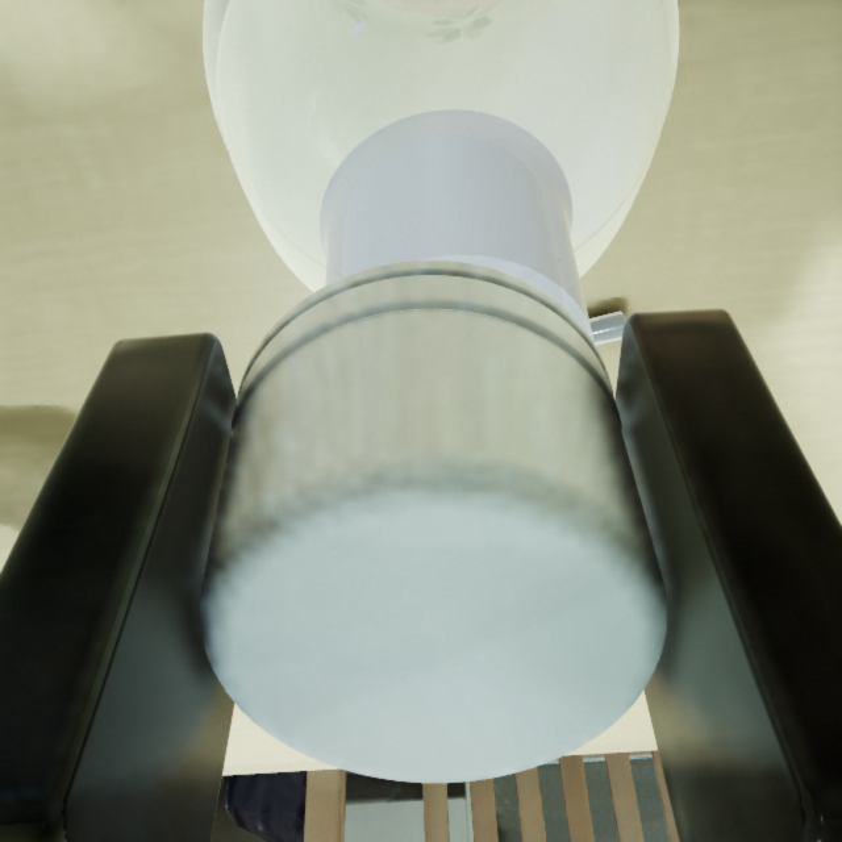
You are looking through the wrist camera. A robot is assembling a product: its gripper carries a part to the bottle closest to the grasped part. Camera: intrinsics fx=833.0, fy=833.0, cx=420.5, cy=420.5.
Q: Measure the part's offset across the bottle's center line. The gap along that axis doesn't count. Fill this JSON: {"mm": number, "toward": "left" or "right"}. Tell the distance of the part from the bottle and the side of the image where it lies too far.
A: {"mm": 3, "toward": "left"}
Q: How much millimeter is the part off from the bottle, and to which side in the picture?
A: 3 mm to the left
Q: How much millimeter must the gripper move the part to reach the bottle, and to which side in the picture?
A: 3 mm to the right
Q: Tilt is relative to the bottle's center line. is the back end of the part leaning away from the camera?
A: no
